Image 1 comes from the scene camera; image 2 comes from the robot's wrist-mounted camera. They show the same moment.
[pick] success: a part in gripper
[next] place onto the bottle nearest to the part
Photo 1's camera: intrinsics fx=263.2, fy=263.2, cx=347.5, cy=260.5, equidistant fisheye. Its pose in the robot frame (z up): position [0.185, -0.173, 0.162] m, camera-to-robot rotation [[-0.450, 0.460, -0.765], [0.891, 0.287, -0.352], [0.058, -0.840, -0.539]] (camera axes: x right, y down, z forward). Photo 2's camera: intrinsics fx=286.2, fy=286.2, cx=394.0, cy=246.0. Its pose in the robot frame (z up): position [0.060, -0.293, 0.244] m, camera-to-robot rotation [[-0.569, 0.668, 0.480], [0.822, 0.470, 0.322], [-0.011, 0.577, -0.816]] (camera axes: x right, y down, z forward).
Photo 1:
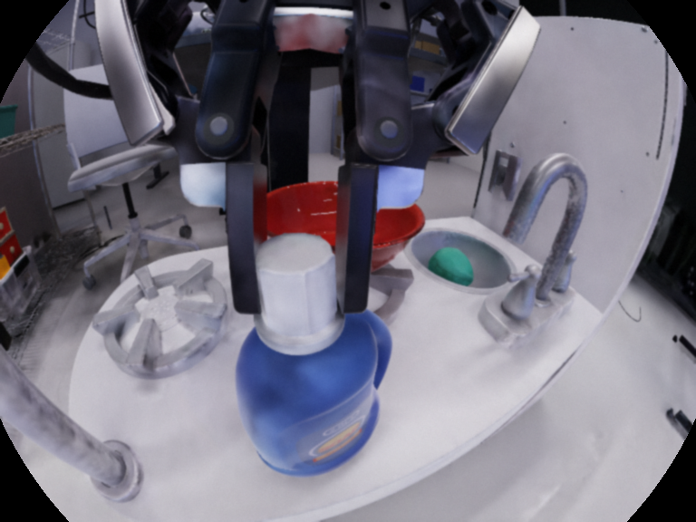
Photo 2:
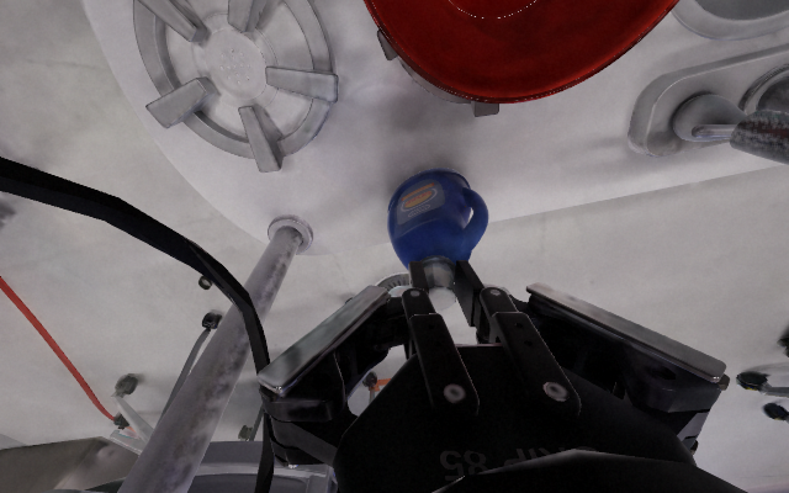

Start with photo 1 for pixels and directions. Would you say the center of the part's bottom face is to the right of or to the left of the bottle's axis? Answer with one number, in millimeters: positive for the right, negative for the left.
-1.5
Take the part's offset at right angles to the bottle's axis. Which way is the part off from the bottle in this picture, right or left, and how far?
Left, 1.5 mm
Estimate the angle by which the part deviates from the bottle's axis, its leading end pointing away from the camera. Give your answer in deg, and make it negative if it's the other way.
0
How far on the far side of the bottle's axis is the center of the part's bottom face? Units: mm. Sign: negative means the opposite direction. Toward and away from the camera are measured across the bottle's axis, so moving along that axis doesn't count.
-2.1
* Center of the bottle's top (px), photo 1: (305, 325)
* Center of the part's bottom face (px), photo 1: (300, 320)
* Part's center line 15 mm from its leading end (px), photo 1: (295, 279)
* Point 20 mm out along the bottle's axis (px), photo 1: (302, 272)
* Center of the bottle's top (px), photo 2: (436, 264)
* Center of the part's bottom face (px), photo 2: (435, 271)
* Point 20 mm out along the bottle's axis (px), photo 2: (440, 286)
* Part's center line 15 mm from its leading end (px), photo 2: (437, 288)
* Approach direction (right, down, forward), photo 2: [0.01, -0.58, 0.82]
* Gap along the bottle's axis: 4.4 mm
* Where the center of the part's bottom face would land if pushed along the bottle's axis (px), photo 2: (434, 267)
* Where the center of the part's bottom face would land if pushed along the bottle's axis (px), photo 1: (300, 330)
